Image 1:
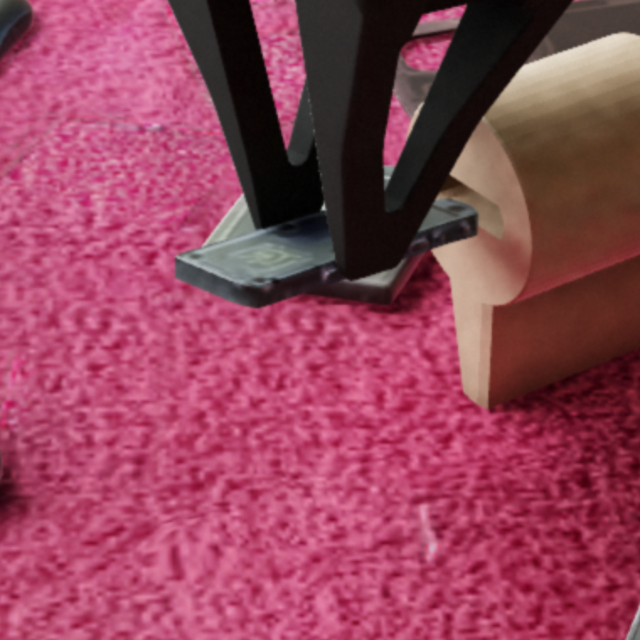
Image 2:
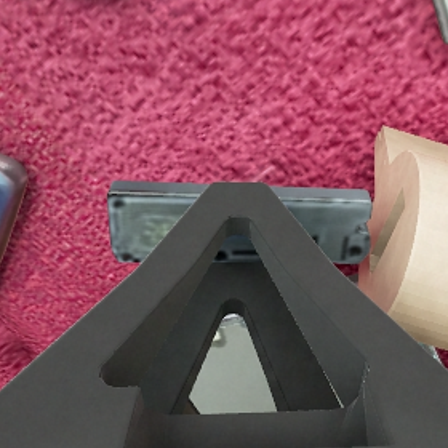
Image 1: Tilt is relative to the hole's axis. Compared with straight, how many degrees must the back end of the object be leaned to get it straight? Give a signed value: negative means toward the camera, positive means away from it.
+14.8°

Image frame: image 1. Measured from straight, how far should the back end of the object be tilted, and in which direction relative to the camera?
14.8°, away from the camera

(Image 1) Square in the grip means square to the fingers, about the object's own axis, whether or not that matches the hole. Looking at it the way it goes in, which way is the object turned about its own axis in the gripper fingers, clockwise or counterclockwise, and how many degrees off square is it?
3.9° counterclockwise

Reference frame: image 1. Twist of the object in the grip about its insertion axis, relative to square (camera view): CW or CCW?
CCW

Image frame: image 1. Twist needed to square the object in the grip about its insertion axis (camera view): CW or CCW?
CW

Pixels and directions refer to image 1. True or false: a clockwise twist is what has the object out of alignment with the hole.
False
